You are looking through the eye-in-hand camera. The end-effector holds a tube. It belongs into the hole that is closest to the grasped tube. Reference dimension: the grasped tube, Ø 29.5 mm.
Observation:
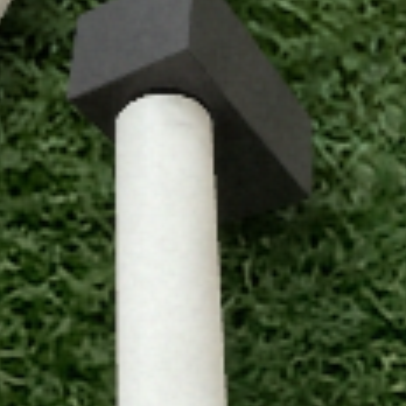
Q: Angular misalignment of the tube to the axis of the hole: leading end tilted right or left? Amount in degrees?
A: 5.7° left
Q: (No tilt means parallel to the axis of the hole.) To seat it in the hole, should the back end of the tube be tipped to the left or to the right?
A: left
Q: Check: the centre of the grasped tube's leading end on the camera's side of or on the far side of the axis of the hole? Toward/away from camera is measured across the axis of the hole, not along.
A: Camera's side
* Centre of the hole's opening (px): (167, 120)
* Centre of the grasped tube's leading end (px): (163, 126)
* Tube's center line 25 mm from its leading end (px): (165, 194)
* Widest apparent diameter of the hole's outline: 96 px
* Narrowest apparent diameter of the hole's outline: 63 px
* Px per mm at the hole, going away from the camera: 2.1
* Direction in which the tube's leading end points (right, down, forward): [-0.03, -0.93, 0.36]
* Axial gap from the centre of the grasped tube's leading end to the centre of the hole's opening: 4.2 mm
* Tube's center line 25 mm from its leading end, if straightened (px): (157, 193)
